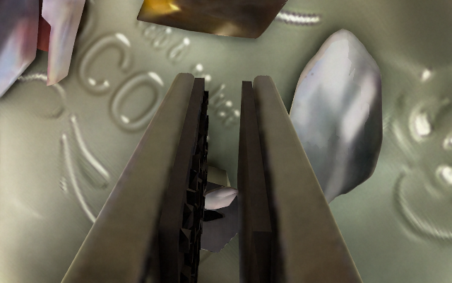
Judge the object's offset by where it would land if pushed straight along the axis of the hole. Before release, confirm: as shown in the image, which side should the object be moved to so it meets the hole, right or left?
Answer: Left
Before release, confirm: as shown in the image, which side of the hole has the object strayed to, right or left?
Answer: Right
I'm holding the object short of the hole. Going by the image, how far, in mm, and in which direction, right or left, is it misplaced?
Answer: 1.2 mm, right
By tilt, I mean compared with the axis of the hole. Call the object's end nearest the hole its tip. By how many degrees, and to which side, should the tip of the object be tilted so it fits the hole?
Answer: 5.3° to the right
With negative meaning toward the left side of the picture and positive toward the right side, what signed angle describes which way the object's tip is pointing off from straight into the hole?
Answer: -5.3°
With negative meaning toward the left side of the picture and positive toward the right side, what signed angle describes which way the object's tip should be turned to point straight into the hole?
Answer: +5.3°
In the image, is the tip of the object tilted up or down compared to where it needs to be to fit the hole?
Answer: down
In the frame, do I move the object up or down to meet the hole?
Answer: down
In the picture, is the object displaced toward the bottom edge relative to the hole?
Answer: No
